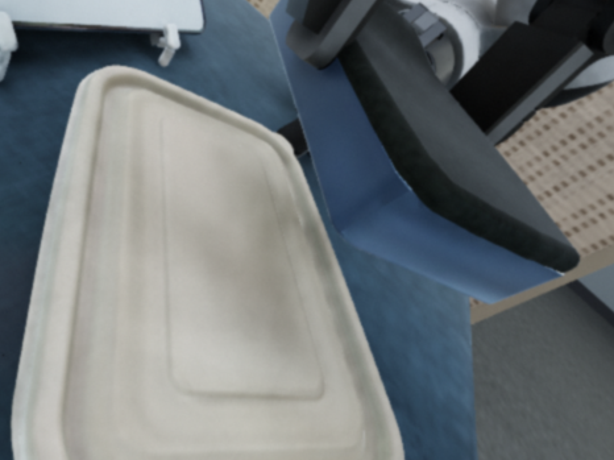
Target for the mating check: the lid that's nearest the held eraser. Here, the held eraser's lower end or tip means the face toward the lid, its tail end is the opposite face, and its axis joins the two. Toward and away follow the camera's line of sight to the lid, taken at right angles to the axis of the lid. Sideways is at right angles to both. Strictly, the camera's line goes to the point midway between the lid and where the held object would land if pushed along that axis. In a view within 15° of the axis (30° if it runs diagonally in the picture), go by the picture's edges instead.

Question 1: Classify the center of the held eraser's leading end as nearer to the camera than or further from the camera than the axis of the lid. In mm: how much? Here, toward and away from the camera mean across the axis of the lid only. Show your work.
Lower end at [355, 128], lid at [232, 230]
Gap along the axis ≈ 54.2 mm
Pushed straight on, it lands at [252, 227]
Its miss has a component of 17.1 px further from the camera
Scale that way ≈ 1.57 px/mm
Offset = 17.1 / 1.57 = 10.9 mm
Final answer: further, 10.9 mm
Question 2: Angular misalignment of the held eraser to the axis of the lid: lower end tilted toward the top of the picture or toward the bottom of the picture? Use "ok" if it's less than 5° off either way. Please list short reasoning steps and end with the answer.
Lower end at [355, 128]
20 mm back along its center line: [411, 77]
If it were straight, that would be at [410, 76]
The difference has a component of 1.3 px toward the bottom of the picture
At about 3.68 px/mm, that's 1.3 / 3.68 = 0.4 mm
Its tail end leans asin(0.4 / 20) = 1° that way, so its lower end points toward the top of the picture
Final answer: ok
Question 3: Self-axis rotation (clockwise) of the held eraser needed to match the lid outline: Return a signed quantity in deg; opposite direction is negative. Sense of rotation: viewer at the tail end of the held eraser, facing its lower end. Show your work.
Across its lower end, its midline runs from [288, 89] to [412, 162]
Matched to the lid, that would run from [290, 94] to [409, 157]
So it's rolled about 5° clockwise
Final answer: -5
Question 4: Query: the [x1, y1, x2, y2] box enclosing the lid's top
[159, 110, 334, 401]
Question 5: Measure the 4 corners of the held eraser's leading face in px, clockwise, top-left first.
[265, 13], [365, 79], [497, 310], [333, 241]
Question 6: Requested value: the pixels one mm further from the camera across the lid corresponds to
1.7
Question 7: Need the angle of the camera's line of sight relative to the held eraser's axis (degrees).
73°
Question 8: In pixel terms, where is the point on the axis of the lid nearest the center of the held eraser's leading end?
[335, 126]
